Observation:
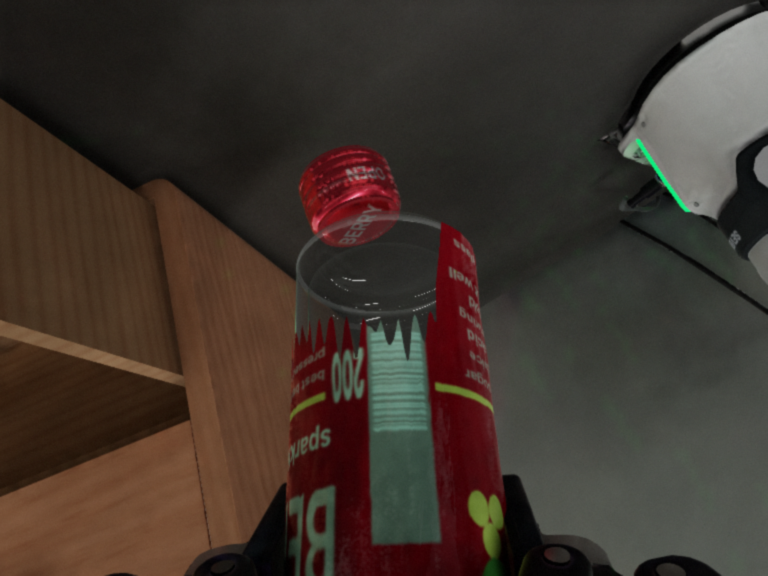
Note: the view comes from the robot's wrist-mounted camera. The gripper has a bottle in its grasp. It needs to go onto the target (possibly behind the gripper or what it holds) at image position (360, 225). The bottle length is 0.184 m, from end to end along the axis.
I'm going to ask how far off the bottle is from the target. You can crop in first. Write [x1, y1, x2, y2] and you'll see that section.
[160, 140, 590, 570]
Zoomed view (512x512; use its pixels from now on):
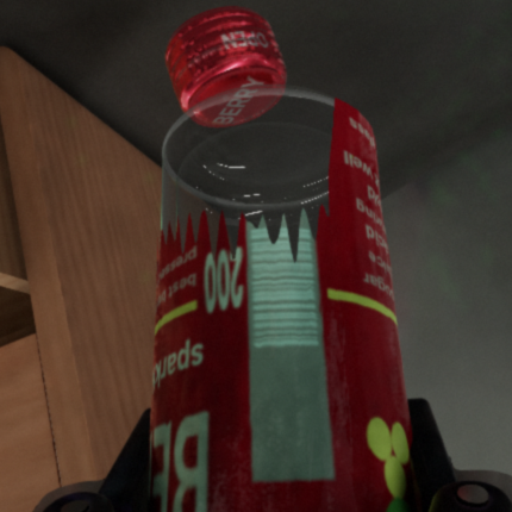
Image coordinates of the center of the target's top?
[238, 102]
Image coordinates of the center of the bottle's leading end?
[267, 142]
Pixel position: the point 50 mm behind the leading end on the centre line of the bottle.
[275, 329]
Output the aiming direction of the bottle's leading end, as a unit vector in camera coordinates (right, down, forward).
[-0.03, -0.85, 0.53]
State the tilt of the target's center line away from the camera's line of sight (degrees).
60 degrees
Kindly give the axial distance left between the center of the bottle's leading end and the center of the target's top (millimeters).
7 mm
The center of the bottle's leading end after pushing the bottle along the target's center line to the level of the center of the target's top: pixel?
[260, 121]
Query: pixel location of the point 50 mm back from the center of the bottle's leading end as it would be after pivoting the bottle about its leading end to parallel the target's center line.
[333, 326]
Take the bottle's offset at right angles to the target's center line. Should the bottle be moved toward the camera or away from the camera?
toward the camera
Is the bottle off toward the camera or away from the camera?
away from the camera
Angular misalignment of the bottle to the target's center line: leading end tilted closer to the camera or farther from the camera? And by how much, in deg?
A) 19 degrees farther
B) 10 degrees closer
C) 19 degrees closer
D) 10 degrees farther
D
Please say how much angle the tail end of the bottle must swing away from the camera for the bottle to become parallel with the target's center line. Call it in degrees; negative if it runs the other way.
+10
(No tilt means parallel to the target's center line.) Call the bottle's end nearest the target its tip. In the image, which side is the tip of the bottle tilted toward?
Right
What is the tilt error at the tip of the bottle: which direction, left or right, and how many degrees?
Right, 14°
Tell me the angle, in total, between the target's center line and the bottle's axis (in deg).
17 degrees
